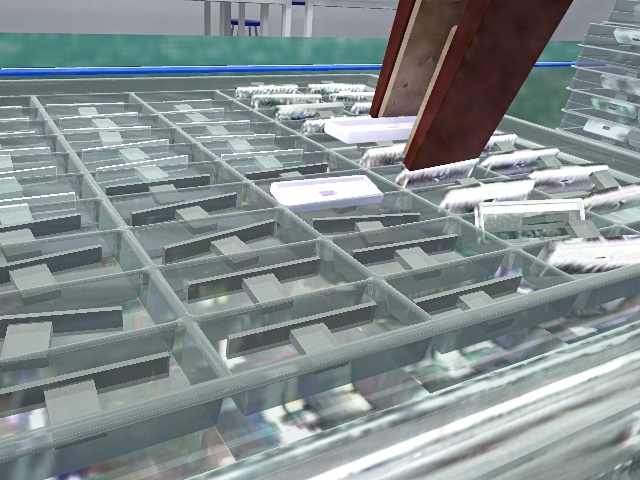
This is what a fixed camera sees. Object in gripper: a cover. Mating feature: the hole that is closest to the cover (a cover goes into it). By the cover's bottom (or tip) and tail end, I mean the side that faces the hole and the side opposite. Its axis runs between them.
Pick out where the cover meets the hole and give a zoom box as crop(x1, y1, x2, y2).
crop(190, 80, 560, 450)
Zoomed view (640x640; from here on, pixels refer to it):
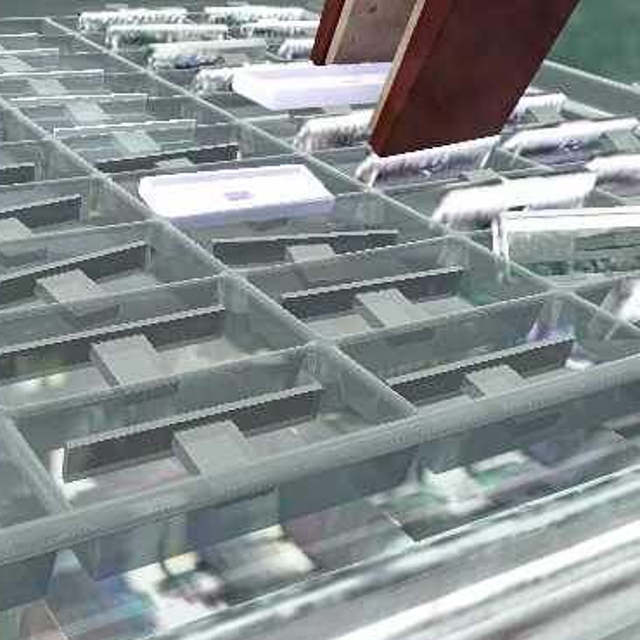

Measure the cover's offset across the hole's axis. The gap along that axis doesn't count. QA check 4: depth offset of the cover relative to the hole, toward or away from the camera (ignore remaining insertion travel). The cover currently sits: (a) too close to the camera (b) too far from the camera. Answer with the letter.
b

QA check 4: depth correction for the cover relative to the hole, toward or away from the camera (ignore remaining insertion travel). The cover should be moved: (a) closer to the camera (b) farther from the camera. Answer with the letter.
a

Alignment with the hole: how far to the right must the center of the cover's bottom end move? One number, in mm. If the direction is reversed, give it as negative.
-3.4

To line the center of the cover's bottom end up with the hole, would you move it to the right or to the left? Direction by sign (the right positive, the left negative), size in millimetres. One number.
-3.4

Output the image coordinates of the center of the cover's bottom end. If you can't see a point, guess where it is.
(348,93)

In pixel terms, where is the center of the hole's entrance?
(310,227)

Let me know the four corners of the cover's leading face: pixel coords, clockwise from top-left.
(229,90), (414,79), (461,97), (270,111)

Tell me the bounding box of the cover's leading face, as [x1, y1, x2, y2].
[229, 79, 461, 111]

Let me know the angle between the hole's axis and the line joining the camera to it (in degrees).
69

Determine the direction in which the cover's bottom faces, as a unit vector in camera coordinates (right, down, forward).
[-0.08, 0.91, 0.40]

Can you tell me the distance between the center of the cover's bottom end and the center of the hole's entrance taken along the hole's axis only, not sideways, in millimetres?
22.1

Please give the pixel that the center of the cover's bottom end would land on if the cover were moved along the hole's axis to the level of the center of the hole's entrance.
(331,224)
